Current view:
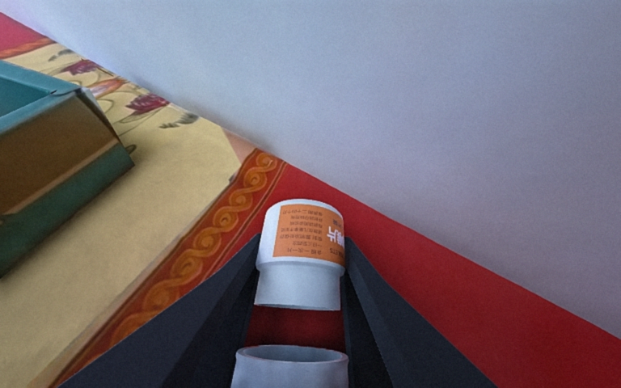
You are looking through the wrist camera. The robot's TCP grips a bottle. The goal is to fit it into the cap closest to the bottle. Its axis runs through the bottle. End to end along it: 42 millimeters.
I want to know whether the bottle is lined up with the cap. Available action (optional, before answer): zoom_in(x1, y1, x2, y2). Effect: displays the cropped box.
zoom_in(160, 148, 400, 388)
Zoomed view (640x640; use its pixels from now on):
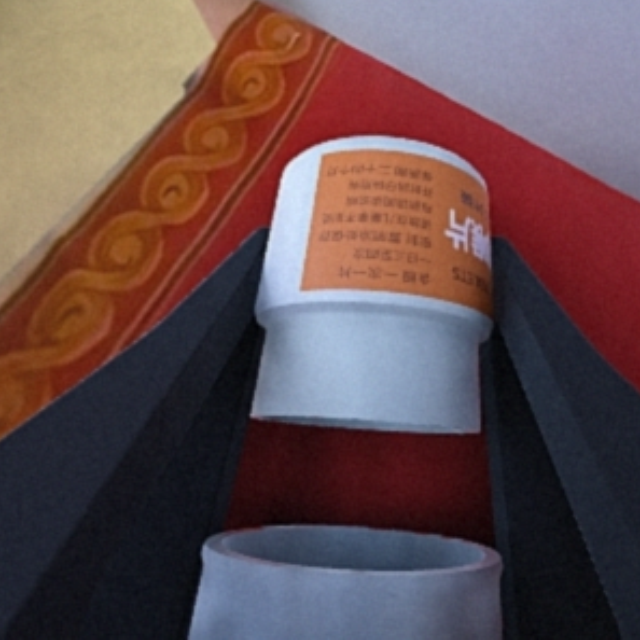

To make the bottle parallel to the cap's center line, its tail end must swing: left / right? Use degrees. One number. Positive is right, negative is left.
0

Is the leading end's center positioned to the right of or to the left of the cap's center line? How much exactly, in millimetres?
0.3 mm right

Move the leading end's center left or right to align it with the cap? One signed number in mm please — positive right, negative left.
-0.3

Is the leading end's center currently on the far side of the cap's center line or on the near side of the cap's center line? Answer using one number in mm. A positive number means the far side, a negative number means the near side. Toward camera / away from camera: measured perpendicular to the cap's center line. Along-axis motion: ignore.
-2.3

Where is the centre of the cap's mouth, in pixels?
(354, 544)

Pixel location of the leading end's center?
(366, 425)

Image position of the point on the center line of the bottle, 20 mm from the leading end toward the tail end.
(376, 295)

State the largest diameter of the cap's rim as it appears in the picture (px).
265

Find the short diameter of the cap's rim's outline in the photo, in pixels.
42

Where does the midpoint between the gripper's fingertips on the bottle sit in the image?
(379, 254)

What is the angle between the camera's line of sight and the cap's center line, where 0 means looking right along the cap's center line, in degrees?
83

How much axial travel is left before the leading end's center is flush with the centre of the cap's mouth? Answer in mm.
14.9 mm
